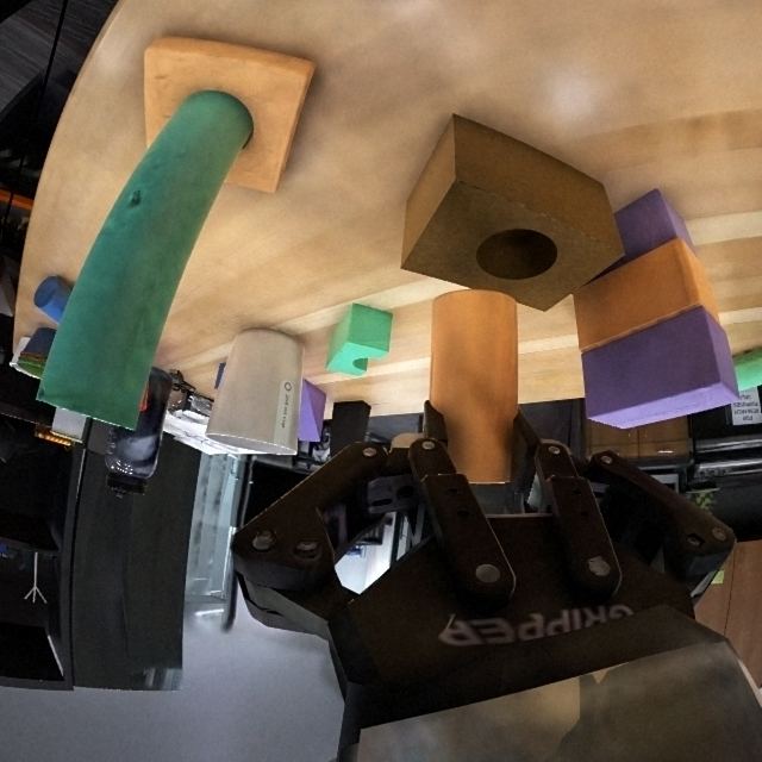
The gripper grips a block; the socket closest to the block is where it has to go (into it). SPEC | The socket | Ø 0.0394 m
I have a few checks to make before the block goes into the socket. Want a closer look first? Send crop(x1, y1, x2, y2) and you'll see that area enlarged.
crop(260, 120, 660, 520)
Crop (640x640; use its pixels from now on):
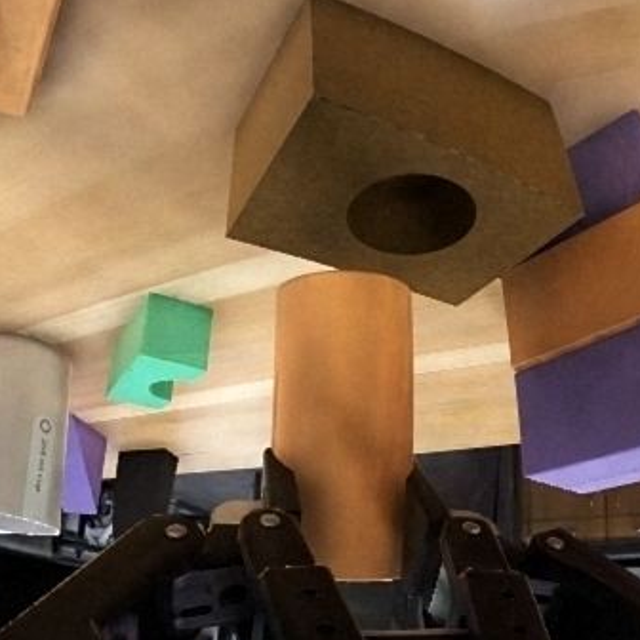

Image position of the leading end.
(343, 294)

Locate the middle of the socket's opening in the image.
(411, 217)

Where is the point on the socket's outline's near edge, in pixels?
(412, 173)

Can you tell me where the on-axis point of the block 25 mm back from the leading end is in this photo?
(343, 382)

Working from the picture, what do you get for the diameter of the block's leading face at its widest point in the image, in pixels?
135

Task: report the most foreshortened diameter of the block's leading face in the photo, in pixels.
45

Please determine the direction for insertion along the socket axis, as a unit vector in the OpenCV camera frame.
[0.10, -0.94, 0.32]

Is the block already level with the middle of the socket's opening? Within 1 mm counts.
No

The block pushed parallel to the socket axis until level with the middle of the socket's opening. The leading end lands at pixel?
(342, 222)

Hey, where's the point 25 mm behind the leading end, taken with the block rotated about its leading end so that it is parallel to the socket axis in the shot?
(343, 376)

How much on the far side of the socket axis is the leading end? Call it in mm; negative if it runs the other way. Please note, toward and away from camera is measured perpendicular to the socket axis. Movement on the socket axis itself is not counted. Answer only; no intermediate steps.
+1.2

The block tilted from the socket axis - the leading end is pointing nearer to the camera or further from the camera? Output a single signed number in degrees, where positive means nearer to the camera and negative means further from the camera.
+12

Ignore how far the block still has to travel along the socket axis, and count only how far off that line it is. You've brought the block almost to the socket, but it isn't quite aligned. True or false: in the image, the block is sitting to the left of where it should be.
True
